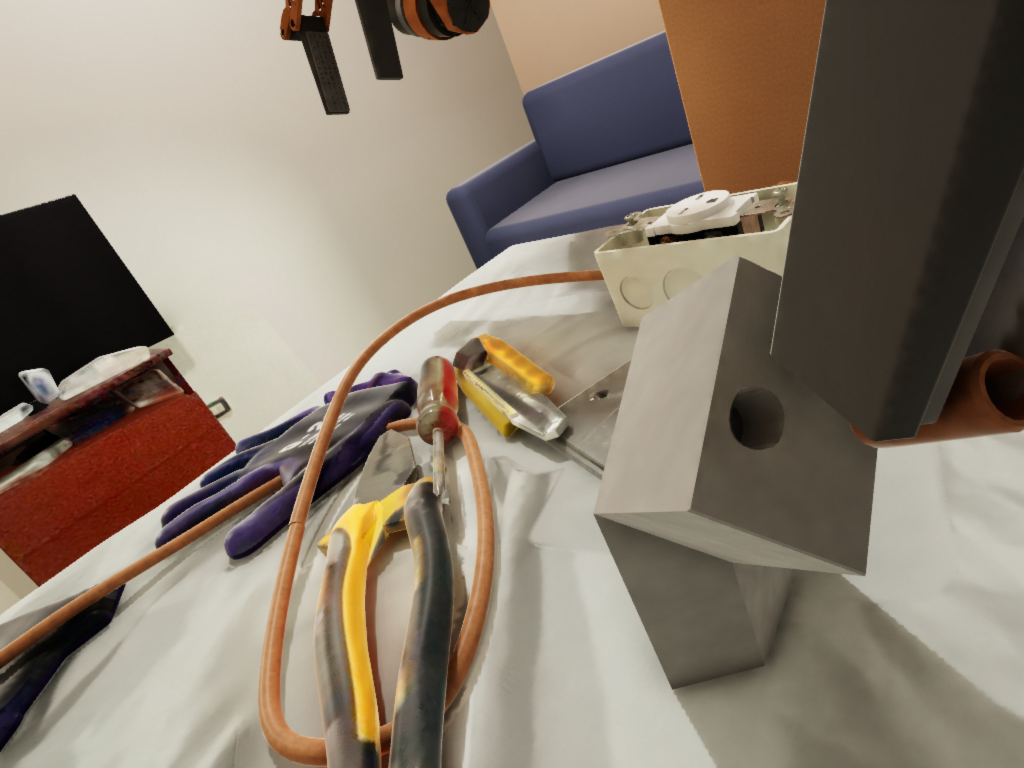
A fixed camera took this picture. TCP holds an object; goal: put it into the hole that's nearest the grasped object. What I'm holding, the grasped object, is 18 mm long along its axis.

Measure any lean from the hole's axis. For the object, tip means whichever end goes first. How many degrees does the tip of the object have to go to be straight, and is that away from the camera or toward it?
7°, toward the camera
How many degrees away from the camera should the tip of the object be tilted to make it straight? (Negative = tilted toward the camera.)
-7°
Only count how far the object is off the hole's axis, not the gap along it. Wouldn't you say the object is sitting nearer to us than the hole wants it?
Yes
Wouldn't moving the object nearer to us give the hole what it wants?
No
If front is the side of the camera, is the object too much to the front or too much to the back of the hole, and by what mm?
Too much to the front, 2 mm.
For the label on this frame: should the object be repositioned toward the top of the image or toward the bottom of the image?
Top
